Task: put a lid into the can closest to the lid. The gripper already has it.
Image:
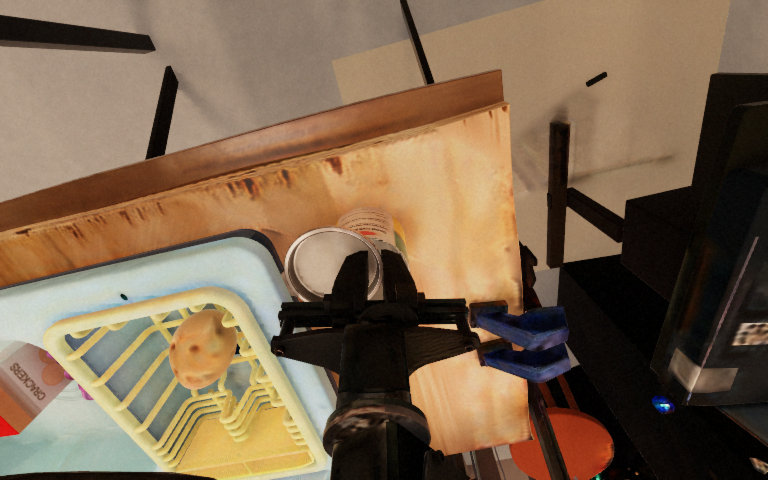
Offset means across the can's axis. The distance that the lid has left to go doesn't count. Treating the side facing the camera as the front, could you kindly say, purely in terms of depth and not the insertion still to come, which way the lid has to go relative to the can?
Toward the back
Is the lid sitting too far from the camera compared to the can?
No
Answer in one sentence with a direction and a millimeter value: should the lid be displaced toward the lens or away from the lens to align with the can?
It should be displaced 9.3 mm away from the lens.
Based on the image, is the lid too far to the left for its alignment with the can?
Yes
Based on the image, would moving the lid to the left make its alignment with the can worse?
Yes
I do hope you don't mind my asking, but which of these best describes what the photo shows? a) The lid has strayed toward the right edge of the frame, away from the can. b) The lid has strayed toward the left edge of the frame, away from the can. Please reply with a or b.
b
